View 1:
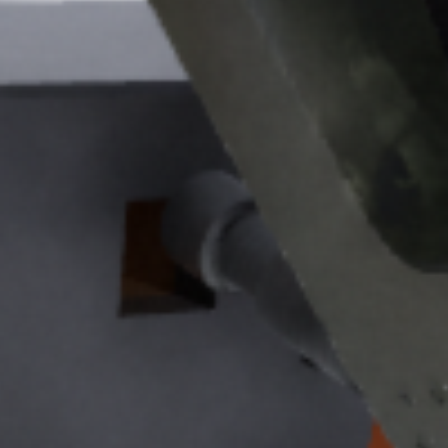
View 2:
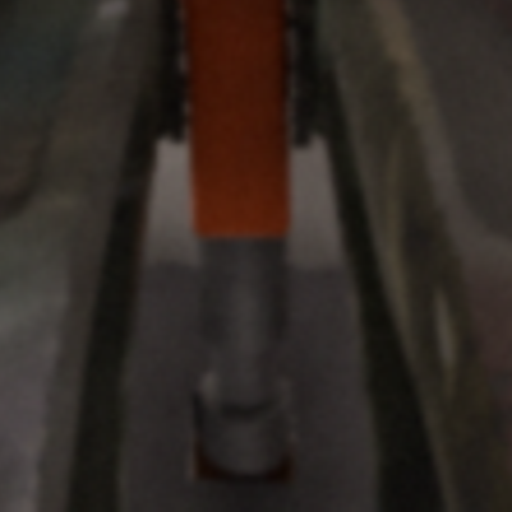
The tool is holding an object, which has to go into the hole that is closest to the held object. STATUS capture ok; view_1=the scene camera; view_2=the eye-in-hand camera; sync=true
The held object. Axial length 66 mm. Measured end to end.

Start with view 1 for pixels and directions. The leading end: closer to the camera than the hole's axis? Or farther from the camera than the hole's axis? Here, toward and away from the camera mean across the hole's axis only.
Closer

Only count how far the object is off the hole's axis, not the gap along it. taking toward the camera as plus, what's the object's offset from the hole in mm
+1.7 mm

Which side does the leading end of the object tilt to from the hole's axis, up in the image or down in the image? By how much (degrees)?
Up, 11°

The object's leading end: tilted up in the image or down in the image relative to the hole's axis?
Up

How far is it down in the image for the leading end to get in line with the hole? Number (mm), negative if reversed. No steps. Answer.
3.8

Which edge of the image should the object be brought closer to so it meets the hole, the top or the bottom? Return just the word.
bottom

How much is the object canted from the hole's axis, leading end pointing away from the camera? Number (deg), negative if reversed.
-5

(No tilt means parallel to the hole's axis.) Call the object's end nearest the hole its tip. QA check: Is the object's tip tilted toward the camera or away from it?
The tip is tilted 5° toward the camera.
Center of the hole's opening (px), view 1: [171, 256]
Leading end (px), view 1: [198, 215]
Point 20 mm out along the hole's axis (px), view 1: [321, 311]
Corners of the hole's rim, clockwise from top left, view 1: [126, 200], [224, 195], [214, 310], [117, 317]
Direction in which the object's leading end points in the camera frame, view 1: [-0.56, -0.41, 0.72]
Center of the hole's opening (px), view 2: [242, 436]
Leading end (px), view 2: [246, 448]
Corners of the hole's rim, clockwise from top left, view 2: [193, 393], [291, 396], [294, 482], [191, 478]
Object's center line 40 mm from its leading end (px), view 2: [236, 54]
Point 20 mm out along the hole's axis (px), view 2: [242, 286]
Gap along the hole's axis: 3.7 mm
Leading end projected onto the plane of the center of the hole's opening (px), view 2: [246, 475]
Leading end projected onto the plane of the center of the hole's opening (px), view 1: [171, 205]

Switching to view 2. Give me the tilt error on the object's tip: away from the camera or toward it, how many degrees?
Toward the camera, 12°

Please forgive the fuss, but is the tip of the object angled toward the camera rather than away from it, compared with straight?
Yes
